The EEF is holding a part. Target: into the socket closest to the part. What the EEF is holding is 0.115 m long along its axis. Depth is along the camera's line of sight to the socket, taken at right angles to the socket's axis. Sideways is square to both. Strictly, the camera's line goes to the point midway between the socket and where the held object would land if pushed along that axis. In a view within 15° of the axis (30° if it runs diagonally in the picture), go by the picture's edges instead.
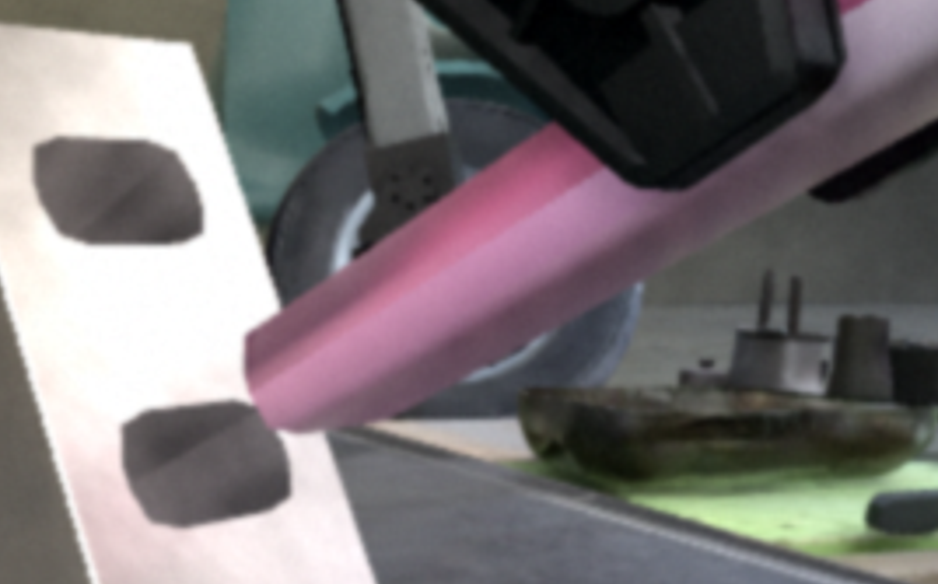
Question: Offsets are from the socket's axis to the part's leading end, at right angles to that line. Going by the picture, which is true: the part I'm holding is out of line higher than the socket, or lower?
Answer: higher

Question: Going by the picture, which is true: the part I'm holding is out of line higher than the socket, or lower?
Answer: higher

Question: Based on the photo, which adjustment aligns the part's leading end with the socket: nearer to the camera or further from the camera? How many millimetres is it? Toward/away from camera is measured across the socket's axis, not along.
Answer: 2.6 mm nearer

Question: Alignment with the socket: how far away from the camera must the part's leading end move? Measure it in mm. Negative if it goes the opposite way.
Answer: -2.6

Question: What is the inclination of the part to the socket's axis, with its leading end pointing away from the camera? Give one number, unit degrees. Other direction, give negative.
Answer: 4.0

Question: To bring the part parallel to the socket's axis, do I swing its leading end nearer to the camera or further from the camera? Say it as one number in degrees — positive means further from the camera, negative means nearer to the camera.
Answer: -4.0
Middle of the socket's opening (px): (209, 461)
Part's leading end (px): (326, 373)
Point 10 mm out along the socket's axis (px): (269, 427)
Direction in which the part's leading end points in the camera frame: [-0.58, 0.33, 0.75]
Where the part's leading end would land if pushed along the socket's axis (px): (216, 437)
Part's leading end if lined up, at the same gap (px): (319, 398)
